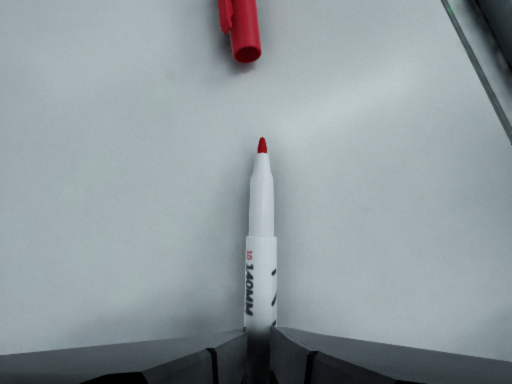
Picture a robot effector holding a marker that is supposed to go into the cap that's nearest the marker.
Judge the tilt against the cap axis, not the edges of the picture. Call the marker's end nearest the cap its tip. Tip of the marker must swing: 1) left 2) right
1
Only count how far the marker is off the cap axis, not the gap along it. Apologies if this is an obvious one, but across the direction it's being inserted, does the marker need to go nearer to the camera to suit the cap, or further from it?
further
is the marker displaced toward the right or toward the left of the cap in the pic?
toward the right
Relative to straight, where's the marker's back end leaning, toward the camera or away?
It's leaning toward the camera.
